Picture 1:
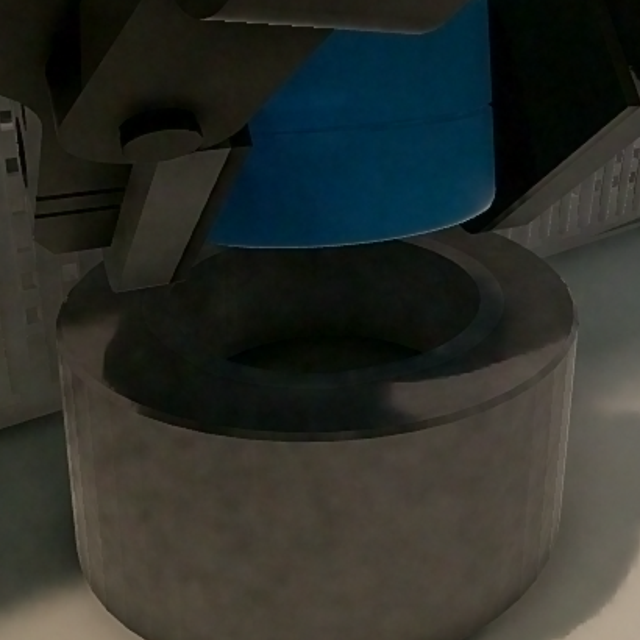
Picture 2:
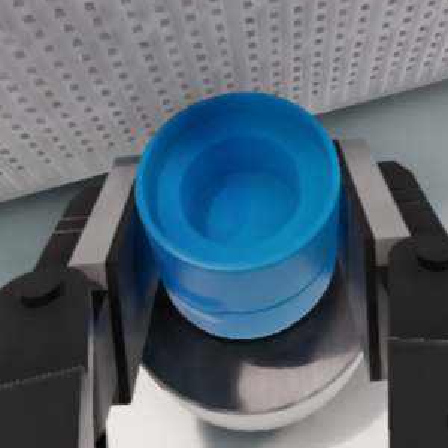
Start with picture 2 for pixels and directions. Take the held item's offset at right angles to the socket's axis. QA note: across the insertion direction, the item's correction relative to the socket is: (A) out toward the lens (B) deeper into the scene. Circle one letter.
B
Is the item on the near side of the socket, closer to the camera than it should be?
Yes
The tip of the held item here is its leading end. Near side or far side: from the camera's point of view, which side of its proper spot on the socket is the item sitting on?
Near side
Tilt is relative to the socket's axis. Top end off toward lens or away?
away
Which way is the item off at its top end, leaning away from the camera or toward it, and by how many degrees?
Away from the camera, 13°
